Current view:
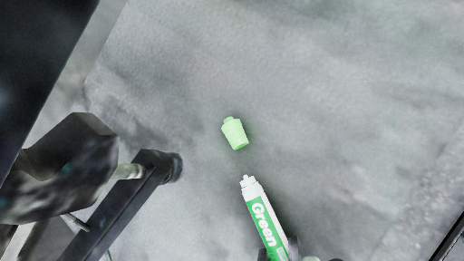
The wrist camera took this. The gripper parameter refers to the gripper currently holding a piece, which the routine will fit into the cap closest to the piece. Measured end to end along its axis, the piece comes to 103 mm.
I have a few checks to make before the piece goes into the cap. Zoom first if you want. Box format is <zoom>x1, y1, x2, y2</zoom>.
<zoom>210, 120, 310, 220</zoom>
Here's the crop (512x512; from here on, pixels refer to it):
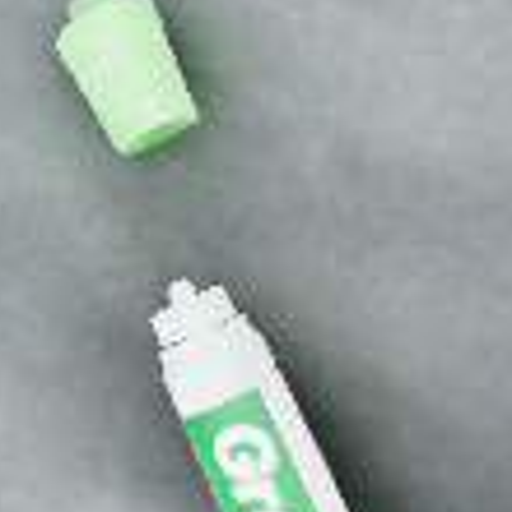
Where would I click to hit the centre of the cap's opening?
[158, 134]
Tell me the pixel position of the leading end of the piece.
[176, 281]
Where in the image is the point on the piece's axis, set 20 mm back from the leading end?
[230, 396]
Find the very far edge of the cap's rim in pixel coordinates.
[160, 140]
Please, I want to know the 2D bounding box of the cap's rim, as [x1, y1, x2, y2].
[123, 115, 193, 152]
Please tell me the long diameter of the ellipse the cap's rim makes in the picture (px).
78
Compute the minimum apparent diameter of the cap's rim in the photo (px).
14
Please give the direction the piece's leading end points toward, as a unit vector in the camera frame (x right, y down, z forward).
[-0.41, -0.87, 0.28]
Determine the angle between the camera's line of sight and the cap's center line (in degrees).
80
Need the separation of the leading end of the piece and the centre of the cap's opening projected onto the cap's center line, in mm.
24.4
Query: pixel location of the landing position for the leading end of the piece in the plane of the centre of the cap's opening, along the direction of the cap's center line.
[113, 151]
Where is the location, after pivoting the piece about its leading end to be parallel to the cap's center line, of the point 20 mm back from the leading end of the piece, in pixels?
[231, 395]
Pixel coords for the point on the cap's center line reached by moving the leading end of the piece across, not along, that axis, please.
[221, 261]
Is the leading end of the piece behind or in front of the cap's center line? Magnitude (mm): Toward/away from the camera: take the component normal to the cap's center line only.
Can't tell exactly from this view: somewhere between 10.0 mm in front and 9.0 mm behind. I'd look again from closer, or from another side.
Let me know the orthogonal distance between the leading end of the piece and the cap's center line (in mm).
9.2
